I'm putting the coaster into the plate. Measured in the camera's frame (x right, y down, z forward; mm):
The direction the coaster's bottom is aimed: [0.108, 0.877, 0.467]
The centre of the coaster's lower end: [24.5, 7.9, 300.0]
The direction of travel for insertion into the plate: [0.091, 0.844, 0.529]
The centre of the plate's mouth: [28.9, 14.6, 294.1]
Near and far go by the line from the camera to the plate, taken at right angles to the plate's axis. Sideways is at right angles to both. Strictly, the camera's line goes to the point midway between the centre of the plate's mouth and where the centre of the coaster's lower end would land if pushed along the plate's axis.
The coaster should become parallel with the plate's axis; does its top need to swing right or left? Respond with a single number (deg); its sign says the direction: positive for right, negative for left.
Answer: 1.2
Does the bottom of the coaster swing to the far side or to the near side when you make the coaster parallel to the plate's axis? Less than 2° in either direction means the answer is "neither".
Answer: far side
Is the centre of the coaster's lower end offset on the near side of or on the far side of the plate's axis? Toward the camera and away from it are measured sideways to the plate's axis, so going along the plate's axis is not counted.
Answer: far side
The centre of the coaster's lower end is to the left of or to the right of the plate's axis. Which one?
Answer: left
